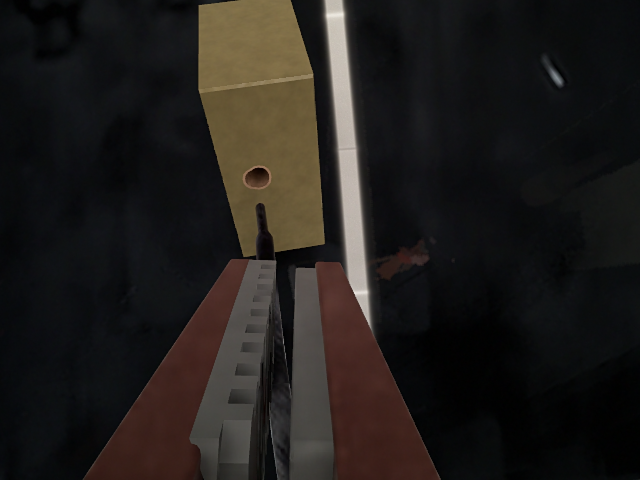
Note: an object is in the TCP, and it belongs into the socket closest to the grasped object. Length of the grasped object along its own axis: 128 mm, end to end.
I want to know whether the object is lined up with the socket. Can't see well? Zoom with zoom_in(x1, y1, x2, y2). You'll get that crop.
zoom_in(200, 140, 320, 260)
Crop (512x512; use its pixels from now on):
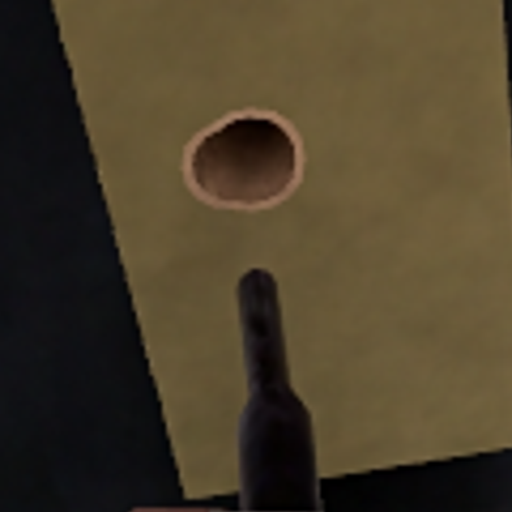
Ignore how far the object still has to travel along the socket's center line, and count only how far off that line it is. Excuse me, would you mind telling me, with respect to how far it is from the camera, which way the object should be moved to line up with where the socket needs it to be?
Nearer the camera
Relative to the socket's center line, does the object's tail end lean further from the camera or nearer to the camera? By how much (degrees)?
nearer, 2 deg
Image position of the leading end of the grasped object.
(256, 287)
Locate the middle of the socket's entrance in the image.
(246, 161)
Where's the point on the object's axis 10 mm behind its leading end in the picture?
(275, 428)
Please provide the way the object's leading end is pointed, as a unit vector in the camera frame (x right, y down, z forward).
[-0.18, -0.71, 0.69]
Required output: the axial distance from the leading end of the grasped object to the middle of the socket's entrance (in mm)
2.5 mm
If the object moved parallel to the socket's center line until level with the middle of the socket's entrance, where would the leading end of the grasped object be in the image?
(252, 253)
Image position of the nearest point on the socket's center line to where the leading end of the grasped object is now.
(250, 195)
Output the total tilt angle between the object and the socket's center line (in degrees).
2 deg
